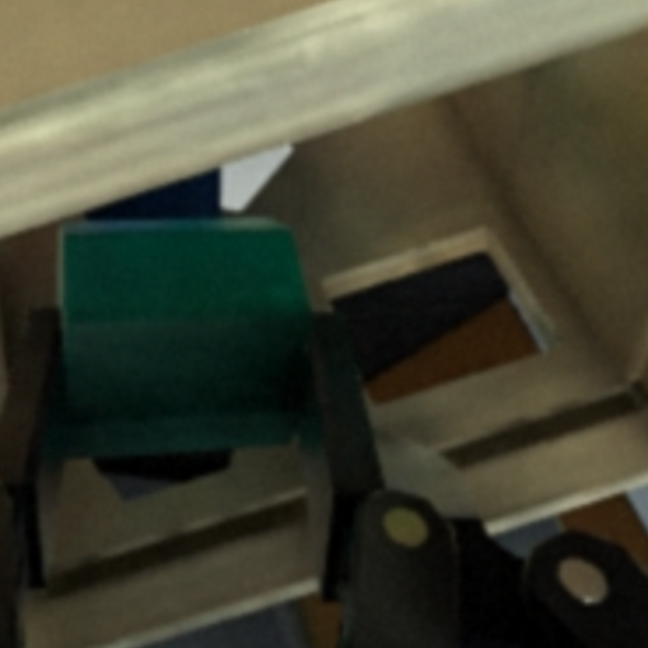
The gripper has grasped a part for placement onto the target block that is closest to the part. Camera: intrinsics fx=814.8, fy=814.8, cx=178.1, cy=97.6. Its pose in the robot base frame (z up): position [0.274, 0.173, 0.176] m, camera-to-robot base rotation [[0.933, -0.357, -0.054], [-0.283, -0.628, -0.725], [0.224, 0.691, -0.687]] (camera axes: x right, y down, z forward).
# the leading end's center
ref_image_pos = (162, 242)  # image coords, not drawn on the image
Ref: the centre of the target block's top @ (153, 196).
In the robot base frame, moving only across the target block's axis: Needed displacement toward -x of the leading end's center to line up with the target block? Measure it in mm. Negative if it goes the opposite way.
-0.7
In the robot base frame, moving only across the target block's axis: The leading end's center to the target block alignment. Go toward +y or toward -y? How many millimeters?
-y, 0.1 mm
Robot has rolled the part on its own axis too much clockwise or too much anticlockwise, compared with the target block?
clockwise
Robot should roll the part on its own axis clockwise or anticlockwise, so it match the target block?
anticlockwise
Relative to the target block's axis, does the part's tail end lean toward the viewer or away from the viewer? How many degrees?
away, 1°
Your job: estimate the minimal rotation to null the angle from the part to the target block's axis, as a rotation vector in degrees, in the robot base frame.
[0, 7, 0]
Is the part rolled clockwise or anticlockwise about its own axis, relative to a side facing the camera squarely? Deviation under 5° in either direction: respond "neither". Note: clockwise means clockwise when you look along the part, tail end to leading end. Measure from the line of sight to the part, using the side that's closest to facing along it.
clockwise
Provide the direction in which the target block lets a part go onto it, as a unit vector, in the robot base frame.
[0.00, 0.00, -1.00]
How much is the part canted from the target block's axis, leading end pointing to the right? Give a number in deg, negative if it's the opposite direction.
7
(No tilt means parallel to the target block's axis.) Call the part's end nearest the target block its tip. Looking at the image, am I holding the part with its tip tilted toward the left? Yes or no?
No
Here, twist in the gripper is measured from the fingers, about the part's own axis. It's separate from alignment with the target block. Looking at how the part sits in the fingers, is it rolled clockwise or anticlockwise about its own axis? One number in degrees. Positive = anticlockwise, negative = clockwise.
-7
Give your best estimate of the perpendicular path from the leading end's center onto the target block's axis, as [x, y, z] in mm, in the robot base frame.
[0.7, -0.1, 0.0]
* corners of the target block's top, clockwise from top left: (73, 164), (224, 135), (222, 225), (90, 252)
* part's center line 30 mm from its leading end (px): (179, 391)
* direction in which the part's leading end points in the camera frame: [-0.11, -0.73, 0.68]
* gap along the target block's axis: 11.2 mm
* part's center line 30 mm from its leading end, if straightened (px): (199, 385)
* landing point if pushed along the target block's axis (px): (150, 197)
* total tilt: 7°
